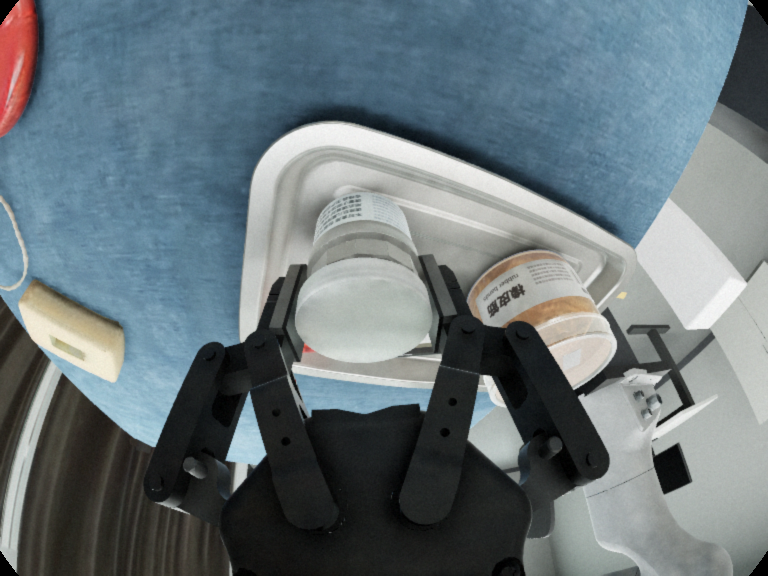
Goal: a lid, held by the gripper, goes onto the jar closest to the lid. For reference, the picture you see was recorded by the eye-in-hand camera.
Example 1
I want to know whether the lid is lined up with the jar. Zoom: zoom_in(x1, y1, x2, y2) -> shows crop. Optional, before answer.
zoom_in(260, 140, 510, 390)
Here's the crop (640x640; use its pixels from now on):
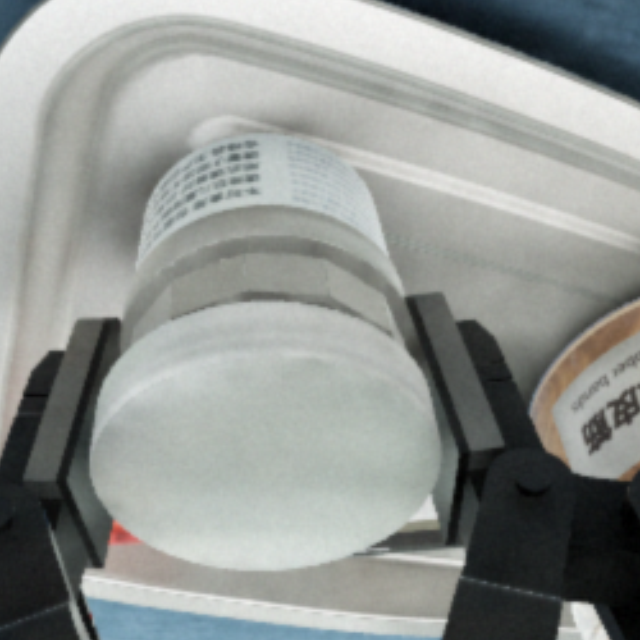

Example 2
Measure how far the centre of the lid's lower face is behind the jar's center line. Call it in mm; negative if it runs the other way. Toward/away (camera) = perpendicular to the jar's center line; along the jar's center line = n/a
0
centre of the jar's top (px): [269, 401]
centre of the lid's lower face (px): [264, 427]
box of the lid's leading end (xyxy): [96, 299, 430, 520]
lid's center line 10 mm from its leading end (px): [266, 478]
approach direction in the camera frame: [-0.08, -0.71, 0.69]
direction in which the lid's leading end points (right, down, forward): [-0.07, -0.72, 0.69]
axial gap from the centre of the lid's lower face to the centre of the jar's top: 5 mm
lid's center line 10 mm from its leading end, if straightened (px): [267, 478]
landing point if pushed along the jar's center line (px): [263, 402]
